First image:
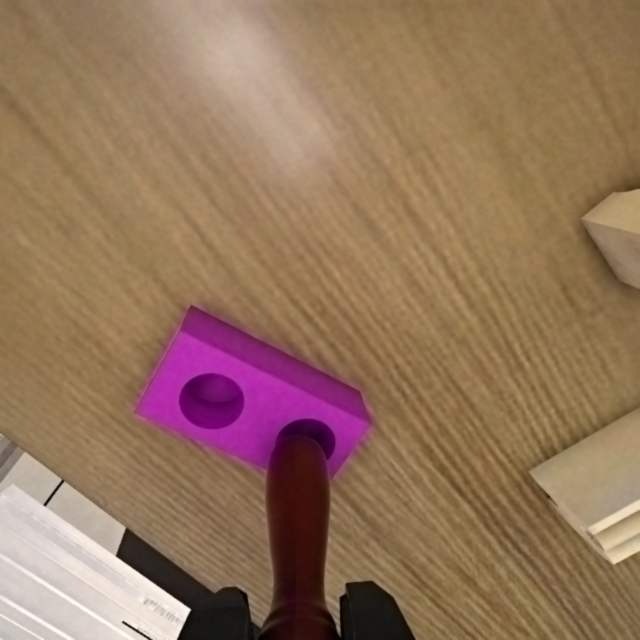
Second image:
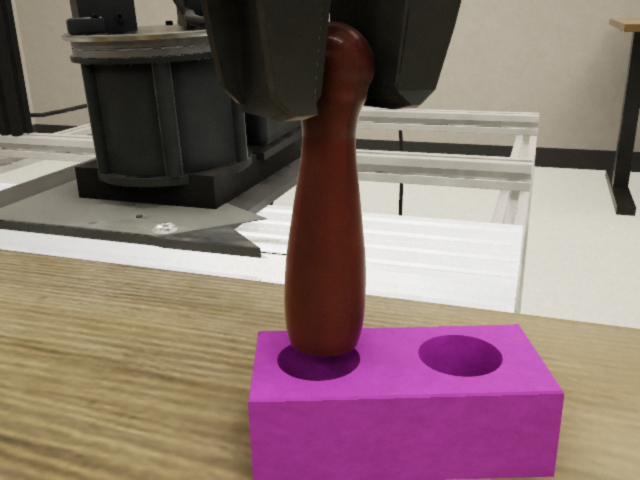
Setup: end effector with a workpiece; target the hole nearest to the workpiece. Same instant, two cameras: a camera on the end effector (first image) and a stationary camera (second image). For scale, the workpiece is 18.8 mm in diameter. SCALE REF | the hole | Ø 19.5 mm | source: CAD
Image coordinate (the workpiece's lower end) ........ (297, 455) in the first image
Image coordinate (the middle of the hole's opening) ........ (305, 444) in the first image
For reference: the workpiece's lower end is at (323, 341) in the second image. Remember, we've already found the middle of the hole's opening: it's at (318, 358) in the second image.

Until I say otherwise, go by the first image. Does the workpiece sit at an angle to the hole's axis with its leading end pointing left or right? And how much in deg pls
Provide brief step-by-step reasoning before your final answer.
Leading end at (297, 455)
50 mm back along its center line: (298, 599)
If it were straight, that would be at (311, 597)
The difference has a component of 12.6 px left
At about 4.58 px/mm, that's 12.6 / 4.58 = 2.8 mm
Its tail end leans asin(2.8 / 50) = 3° that way, so its leading end points right
Final answer: Right, 3°
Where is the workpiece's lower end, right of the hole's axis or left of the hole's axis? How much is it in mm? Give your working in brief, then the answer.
Leading end at (297, 455), hole at (305, 444)
Gap along the axis ≈ 2.6 mm
Pushed straight in, it lands at (297, 450)
Its miss has a component of 9.1 px left
Scale that way ≈ 3.11 px/mm
Offset = 9.1 / 3.11 = 2.9 mm
Final answer: Left, 2.9 mm
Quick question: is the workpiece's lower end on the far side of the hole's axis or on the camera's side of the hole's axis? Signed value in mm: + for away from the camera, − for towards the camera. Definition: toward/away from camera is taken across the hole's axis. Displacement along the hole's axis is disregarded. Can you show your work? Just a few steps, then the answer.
The first image: leading end at (297, 455), hole at (305, 444)
The second image: leading end at (323, 341), hole at (318, 358)
Let g be the gap along the axis, d the offset away from the first image's camera, and s the offset to the right in the first image
s ≈ -2.9 mm
In the first image it looks 3.0 mm out along the axis: 0.59 g + 0.81 d + 0.01 s = 3.0
In the second image it looks 3.9 mm out along the axis: 0.86 g + 0.4 d - 0.3 s = 3.9
Solving: g = 2.7 mm, d = 1.8 mm
Final answer: 1.8
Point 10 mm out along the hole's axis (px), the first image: (308, 464)
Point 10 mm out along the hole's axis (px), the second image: (317, 320)
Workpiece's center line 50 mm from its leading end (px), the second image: (329, 130)
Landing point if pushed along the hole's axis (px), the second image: (323, 351)
